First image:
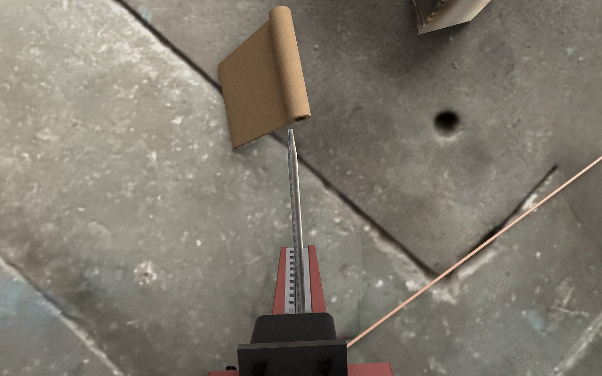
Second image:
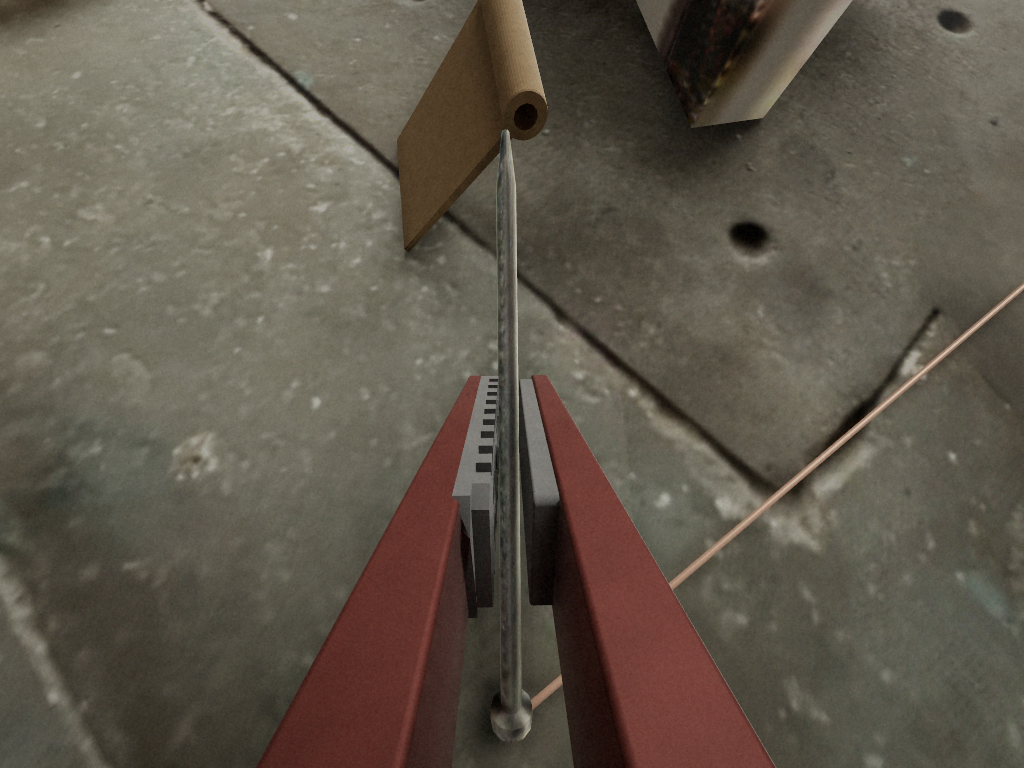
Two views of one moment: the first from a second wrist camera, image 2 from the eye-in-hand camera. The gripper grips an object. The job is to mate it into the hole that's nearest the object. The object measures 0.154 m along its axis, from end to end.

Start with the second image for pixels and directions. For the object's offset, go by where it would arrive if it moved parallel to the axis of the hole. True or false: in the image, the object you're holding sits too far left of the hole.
True

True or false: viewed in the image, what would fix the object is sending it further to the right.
True

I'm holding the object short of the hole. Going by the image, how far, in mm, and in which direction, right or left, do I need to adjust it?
5.9 mm, right

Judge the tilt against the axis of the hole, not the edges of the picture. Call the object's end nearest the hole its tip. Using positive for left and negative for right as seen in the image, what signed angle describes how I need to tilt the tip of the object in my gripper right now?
11°

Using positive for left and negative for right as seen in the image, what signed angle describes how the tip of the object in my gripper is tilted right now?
-11°

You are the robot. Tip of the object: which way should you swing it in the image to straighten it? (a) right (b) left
b

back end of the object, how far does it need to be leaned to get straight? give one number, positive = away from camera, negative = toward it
-13°

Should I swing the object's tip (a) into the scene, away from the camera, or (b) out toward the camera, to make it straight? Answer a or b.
a

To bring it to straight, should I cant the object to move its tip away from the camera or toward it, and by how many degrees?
Tip away from the camera, 13°
